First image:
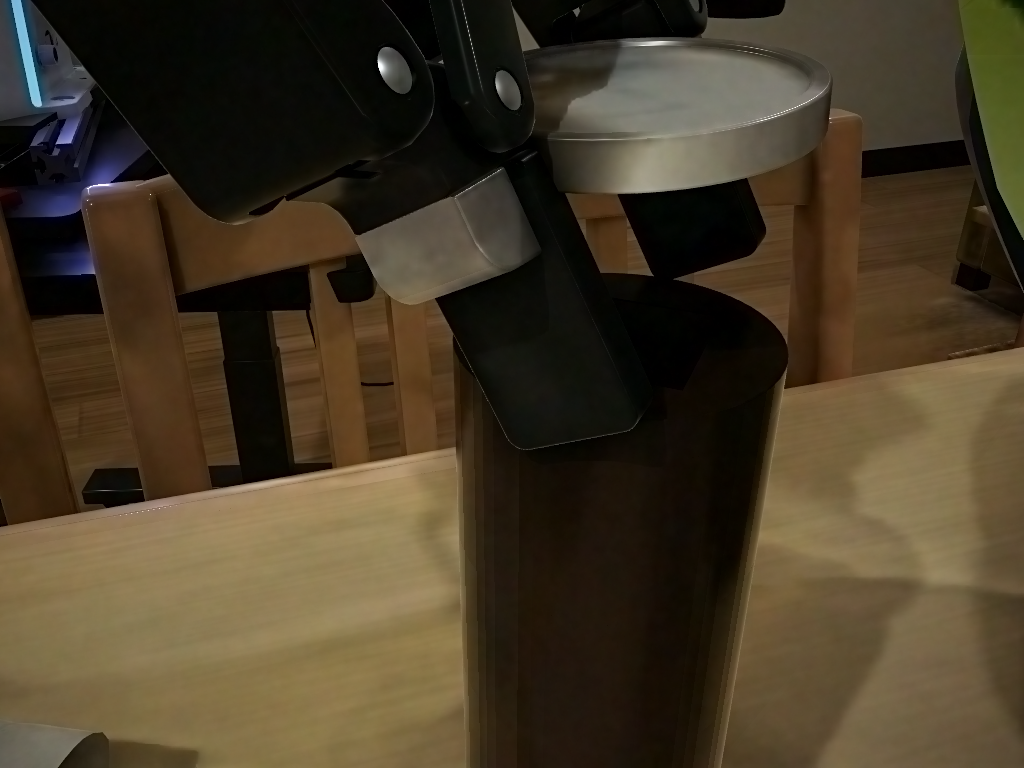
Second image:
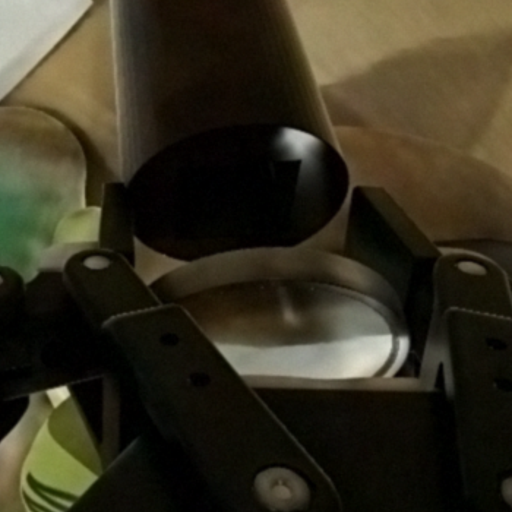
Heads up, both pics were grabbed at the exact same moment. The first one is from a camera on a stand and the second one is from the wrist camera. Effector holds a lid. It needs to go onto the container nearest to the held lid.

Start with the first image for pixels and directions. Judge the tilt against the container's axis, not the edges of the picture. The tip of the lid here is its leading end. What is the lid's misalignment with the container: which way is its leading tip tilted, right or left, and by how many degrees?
Right, 4 degrees
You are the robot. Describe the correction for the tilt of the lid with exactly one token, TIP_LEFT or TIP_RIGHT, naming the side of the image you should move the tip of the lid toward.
TIP_LEFT
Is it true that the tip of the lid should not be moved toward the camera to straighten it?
No
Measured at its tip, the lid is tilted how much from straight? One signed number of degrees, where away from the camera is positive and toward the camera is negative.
+3°
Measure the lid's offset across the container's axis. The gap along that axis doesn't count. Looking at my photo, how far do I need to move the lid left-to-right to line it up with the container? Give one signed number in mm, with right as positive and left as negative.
+0.8 mm
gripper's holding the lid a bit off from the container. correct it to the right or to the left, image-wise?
to the right
